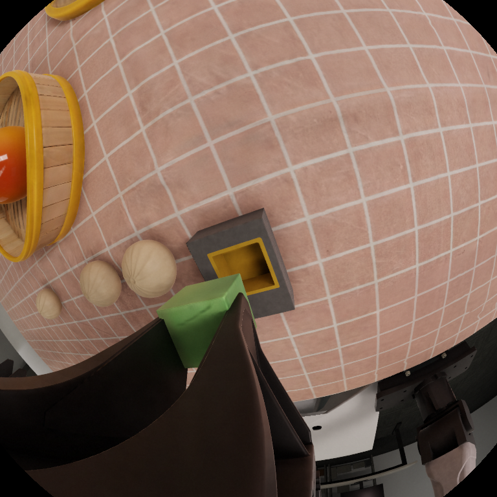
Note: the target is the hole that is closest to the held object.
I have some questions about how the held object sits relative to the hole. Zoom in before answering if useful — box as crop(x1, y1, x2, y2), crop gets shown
crop(100, 190, 280, 370)
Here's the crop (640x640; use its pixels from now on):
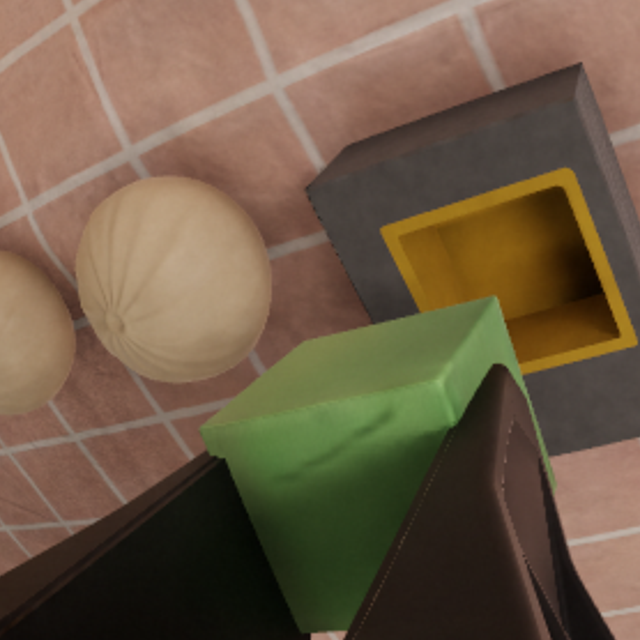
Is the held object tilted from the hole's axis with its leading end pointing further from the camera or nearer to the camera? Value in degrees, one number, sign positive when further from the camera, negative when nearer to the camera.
12
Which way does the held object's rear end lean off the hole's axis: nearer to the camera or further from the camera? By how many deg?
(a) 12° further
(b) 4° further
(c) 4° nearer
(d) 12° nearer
d
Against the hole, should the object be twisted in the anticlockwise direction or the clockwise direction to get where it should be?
anticlockwise
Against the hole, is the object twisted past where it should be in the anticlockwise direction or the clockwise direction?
clockwise
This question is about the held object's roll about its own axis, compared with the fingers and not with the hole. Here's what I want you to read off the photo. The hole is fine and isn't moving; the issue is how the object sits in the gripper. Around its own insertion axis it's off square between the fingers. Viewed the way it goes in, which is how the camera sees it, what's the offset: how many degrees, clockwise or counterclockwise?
2 degrees counterclockwise
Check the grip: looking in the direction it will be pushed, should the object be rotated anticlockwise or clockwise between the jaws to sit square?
It should be rotated clockwise between the jaws.
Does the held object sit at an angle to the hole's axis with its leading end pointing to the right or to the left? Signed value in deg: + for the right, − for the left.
4
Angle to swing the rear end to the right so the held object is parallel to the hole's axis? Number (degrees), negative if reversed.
4
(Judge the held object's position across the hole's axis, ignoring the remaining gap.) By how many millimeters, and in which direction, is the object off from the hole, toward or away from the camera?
4.9 mm away from the camera
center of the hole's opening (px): [510, 288]
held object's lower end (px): [429, 415]
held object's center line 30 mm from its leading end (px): [375, 515]
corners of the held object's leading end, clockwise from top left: [301, 339], [496, 293], [558, 485], [373, 515]
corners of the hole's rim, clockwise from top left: [396, 235], [562, 183], [622, 337], [466, 376]
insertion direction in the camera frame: [0.11, -0.40, 0.91]
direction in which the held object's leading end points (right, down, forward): [0.12, -0.20, 0.97]
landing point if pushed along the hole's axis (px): [470, 297]
